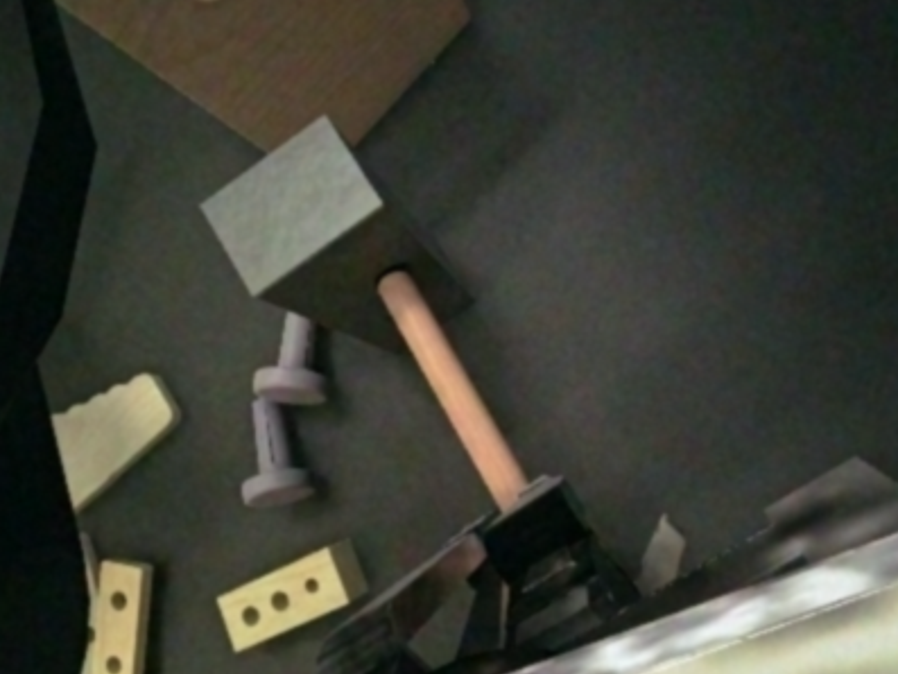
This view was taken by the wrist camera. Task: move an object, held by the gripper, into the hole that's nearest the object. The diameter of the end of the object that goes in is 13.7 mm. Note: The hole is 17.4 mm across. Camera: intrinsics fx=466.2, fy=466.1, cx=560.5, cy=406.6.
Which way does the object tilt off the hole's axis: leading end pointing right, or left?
right

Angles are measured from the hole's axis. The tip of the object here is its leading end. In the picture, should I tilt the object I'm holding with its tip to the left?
Yes

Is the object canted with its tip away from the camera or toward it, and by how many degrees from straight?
Tip away from the camera, 2.5°
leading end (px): (393, 281)
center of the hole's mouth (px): (395, 277)
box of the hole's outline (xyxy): [374, 262, 416, 292]
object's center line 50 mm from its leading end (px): (454, 387)
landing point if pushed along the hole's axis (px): (390, 277)
